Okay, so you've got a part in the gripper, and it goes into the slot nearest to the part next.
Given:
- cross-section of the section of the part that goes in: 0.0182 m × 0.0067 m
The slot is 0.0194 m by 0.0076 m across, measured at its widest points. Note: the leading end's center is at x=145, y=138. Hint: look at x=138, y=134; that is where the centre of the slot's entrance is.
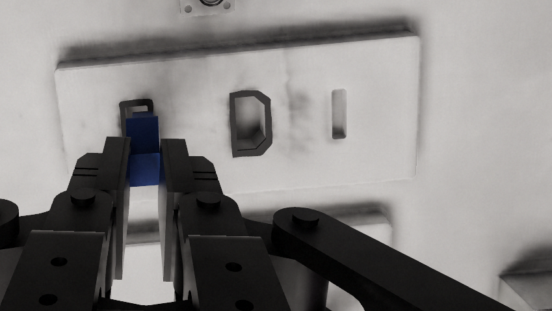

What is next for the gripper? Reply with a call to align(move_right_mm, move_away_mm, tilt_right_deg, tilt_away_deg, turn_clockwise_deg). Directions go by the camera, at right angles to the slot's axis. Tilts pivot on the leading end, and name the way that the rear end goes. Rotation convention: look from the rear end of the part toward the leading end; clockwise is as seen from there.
align(-2.1, 0.0, 0, 1, -1)

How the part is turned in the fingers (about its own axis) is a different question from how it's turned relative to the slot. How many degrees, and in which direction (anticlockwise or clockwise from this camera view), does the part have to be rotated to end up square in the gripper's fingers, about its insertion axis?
6°, clockwise

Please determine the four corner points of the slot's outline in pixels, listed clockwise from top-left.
x=124, y=107, x=147, y=105, x=152, y=160, x=130, y=162

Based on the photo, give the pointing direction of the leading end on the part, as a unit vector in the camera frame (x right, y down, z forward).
[0.01, -0.26, 0.97]

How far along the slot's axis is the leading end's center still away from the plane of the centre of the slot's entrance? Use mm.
3.8 mm

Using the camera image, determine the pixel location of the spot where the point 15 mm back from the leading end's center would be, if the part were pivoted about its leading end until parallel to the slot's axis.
x=145, y=156
